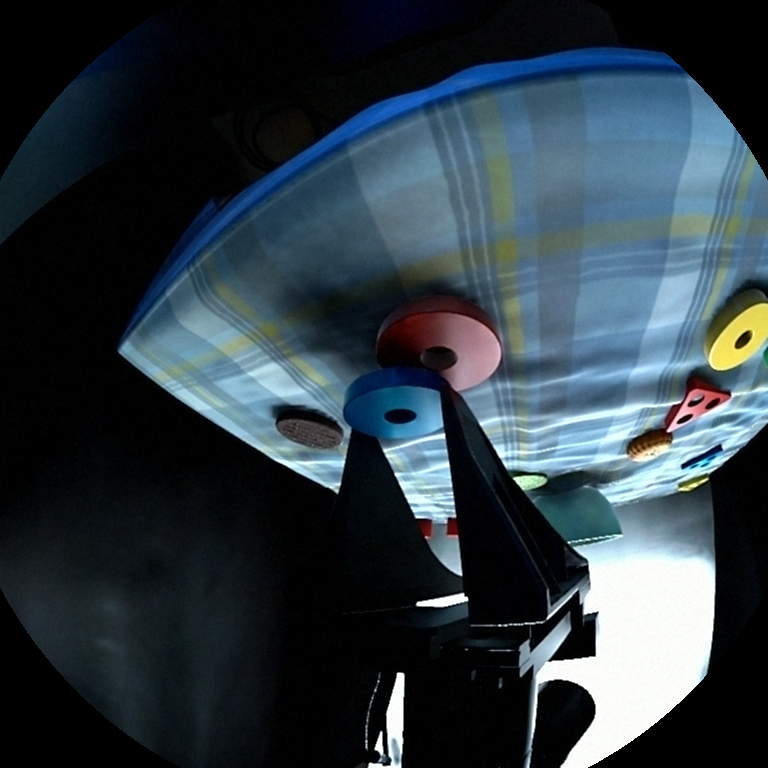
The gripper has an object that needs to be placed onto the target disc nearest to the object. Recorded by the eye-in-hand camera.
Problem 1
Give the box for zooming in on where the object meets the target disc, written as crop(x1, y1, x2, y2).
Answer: crop(310, 200, 610, 500)
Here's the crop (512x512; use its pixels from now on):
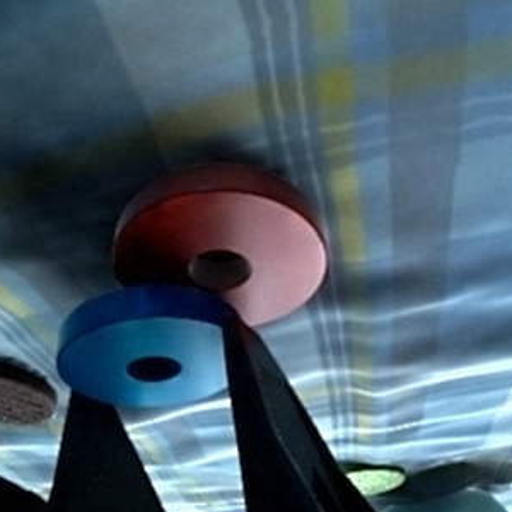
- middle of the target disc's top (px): (219, 271)
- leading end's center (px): (151, 339)
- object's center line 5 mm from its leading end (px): (152, 358)
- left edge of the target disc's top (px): (111, 264)
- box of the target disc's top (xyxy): [111, 189, 328, 330]
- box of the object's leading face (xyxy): [57, 283, 244, 380]
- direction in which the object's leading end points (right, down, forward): [-0.02, -0.83, 0.55]
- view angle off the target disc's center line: 50°
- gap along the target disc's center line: 4 mm
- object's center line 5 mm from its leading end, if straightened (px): (149, 357)
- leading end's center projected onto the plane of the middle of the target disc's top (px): (153, 325)
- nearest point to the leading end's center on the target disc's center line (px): (219, 286)
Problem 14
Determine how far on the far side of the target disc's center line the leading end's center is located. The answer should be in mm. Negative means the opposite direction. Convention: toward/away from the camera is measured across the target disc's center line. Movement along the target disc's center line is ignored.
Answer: 22
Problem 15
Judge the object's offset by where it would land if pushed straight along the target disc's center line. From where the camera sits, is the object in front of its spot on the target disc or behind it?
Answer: behind
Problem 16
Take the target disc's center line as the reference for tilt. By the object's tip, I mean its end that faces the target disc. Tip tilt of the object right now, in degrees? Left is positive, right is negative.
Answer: +8°
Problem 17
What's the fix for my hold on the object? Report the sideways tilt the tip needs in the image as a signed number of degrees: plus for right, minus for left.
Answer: 8°
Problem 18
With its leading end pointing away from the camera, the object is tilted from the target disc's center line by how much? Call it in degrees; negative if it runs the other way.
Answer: -1
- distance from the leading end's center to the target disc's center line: 26 mm
